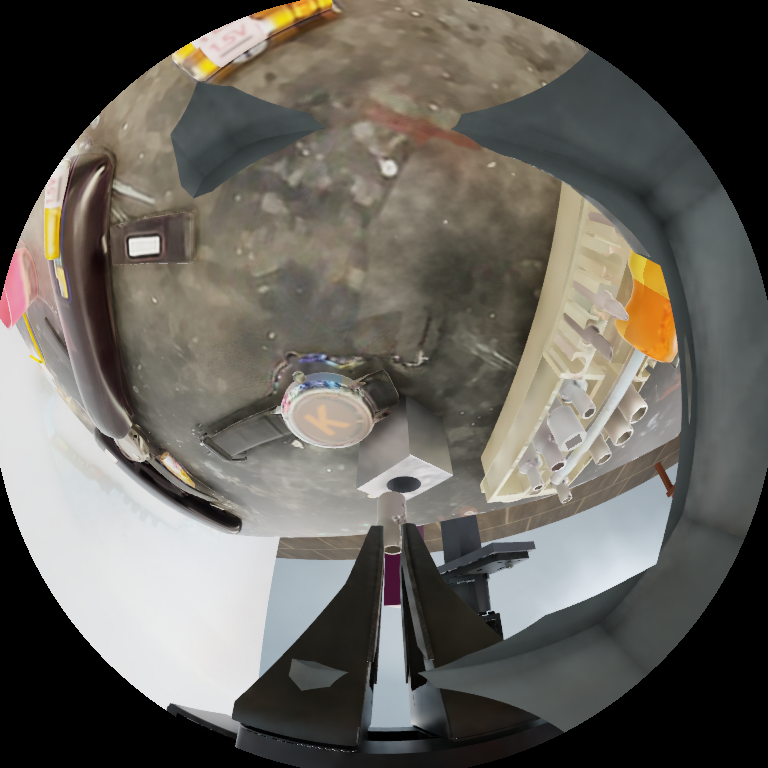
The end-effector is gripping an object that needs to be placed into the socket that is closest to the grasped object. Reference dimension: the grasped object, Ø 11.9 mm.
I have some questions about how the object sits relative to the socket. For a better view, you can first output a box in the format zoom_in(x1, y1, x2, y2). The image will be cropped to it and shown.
zoom_in(310, 450, 460, 600)
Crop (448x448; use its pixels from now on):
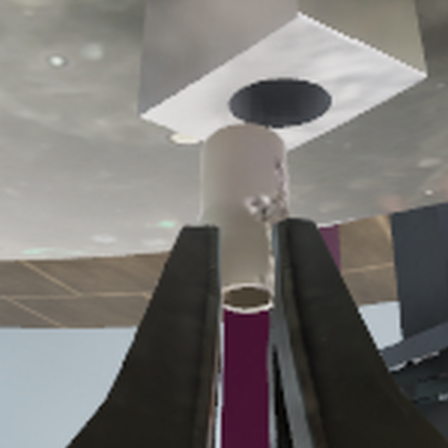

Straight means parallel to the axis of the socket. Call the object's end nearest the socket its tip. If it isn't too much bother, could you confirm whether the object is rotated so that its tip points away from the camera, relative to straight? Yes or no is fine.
Yes

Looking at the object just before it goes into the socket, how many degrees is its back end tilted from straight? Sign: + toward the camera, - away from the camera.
+12.7°

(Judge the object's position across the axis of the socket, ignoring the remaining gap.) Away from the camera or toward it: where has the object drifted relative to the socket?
Away from it

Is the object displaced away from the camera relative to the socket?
Yes

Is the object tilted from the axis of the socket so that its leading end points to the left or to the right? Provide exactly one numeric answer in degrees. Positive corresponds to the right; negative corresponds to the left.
-0.7

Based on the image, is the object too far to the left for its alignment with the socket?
Yes

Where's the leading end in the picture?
(243, 148)

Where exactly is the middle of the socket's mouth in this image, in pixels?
(280, 104)

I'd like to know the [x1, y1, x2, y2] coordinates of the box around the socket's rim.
[228, 78, 331, 128]

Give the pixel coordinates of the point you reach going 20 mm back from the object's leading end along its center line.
(246, 265)

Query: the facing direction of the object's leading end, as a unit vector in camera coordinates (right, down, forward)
[0.01, -0.44, 0.90]

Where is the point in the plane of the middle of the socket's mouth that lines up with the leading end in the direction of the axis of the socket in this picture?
(243, 115)

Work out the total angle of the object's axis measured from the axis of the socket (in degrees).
12.7°
